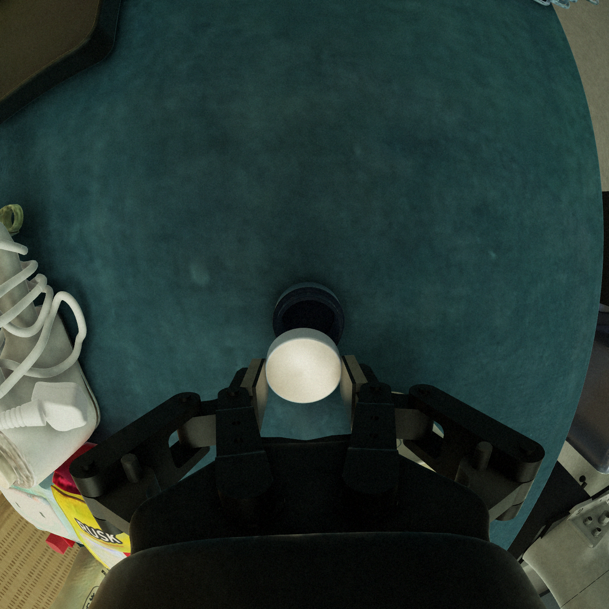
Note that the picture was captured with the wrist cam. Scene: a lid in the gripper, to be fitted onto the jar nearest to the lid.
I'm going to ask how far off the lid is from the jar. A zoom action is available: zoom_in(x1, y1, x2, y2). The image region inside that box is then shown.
zoom_in(200, 270, 420, 490)
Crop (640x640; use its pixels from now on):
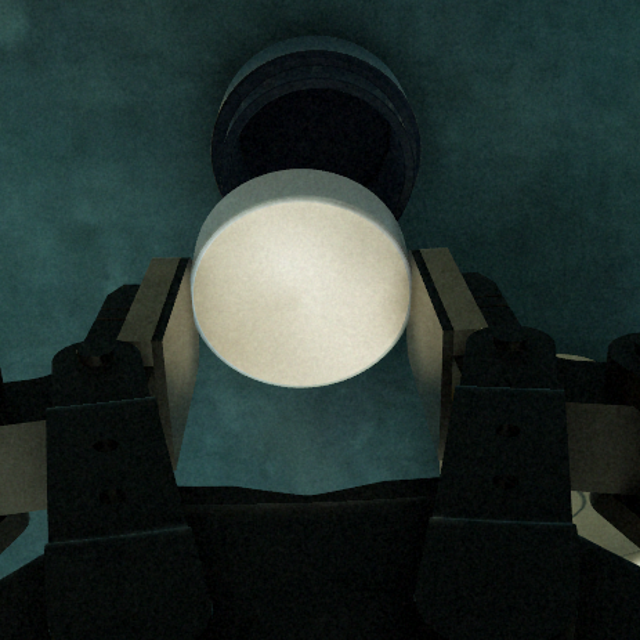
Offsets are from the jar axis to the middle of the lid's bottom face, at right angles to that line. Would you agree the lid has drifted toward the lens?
No
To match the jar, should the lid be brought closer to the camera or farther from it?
Closer
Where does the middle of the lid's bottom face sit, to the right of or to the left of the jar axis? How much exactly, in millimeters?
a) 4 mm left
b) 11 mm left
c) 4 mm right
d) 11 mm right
a
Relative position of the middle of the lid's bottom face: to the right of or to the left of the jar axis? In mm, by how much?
Left, 4 mm
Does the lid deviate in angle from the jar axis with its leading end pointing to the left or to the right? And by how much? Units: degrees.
Left, 0.5°
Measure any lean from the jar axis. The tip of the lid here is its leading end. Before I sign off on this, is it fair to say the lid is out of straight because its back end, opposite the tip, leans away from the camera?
Yes
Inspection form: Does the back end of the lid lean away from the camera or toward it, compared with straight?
The back end leans 4.8° away from the camera.
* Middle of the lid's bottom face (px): (300, 266)
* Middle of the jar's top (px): (317, 173)
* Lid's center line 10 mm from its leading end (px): (301, 293)
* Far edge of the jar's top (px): (320, 263)
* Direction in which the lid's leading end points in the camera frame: [-0.02, -0.32, 0.95]
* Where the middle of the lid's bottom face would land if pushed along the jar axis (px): (300, 260)
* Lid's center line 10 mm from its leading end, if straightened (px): (300, 289)
